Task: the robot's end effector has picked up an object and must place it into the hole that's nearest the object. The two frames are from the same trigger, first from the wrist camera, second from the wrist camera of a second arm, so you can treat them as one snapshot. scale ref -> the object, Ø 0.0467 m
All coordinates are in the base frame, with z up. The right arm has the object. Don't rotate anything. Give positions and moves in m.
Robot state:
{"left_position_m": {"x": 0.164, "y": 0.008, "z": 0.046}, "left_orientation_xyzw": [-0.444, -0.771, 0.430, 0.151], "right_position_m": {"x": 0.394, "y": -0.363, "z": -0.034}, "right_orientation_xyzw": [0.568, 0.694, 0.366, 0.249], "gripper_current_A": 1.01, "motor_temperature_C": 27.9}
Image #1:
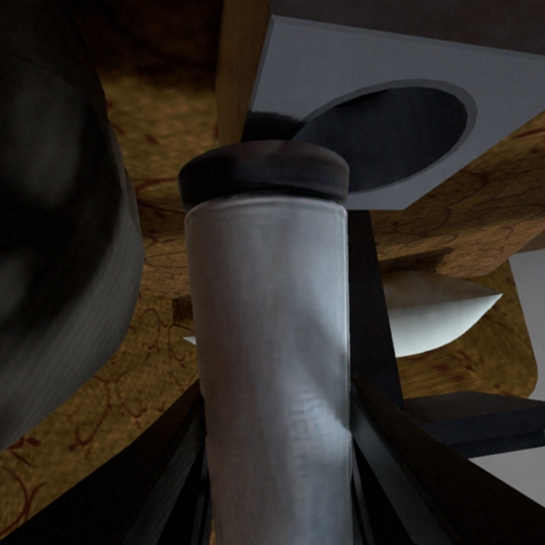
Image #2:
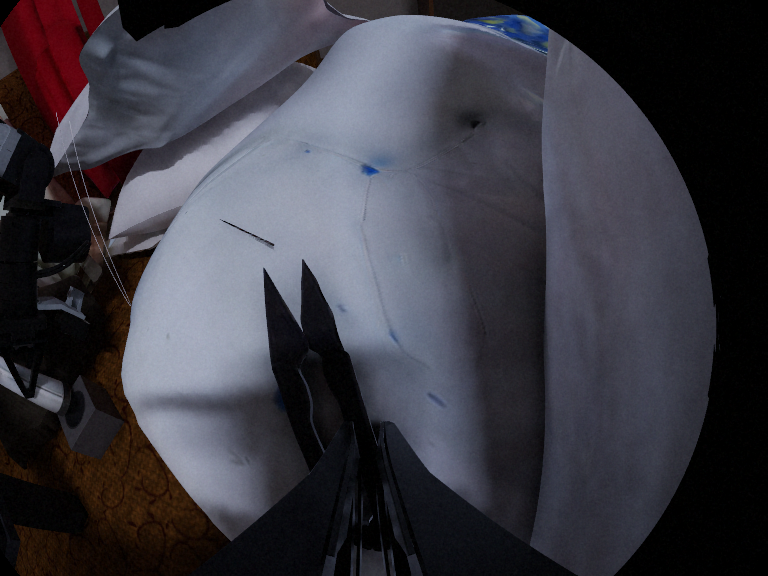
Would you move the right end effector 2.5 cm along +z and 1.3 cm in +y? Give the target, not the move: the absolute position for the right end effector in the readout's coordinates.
{"x": 0.394, "y": -0.350, "z": -0.009}

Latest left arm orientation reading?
[-0.444, -0.771, 0.430, 0.151]

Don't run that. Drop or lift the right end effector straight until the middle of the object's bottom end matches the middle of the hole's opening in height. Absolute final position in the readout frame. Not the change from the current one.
{"x": 0.394, "y": -0.363, "z": -0.039}
